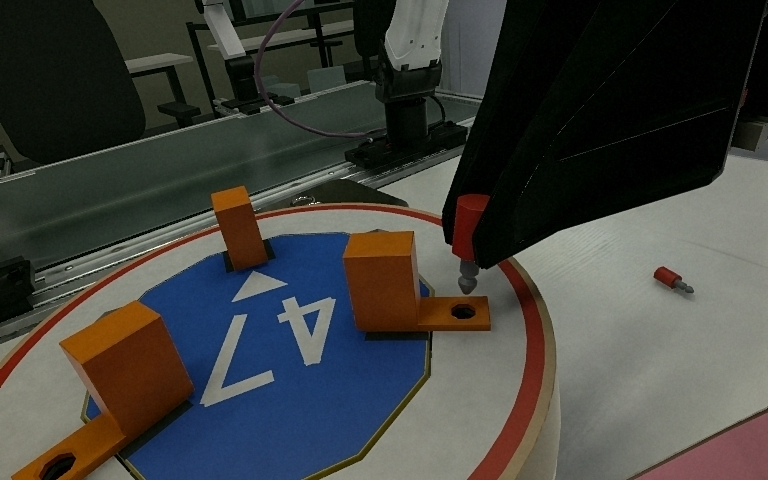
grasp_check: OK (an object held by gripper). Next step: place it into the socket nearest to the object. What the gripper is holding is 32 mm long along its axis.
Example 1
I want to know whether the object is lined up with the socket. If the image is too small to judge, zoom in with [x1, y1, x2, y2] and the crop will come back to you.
[400, 180, 540, 320]
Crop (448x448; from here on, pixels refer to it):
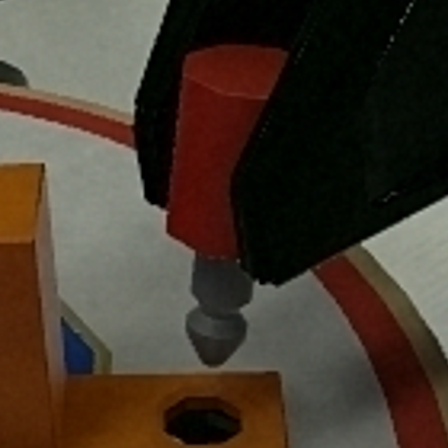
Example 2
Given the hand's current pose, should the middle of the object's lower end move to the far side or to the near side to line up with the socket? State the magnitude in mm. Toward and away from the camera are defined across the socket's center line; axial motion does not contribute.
2.6 mm to the near side
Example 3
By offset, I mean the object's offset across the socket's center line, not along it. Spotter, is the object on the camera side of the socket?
No
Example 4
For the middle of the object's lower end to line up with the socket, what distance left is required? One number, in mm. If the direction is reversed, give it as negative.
1.1
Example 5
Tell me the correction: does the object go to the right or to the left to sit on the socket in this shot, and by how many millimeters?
To the left, 1.1 millimeters
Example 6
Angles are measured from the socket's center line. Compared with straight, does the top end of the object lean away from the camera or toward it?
away
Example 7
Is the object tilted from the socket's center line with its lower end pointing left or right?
Left
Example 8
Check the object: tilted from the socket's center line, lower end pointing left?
Yes
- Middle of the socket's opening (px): x=202, y=414
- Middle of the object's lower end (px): x=211, y=362
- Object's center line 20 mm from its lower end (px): x=236, y=183
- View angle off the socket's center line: 50.9 deg
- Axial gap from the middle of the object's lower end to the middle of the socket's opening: 4.5 mm
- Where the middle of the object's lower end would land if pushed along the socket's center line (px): x=212, y=397
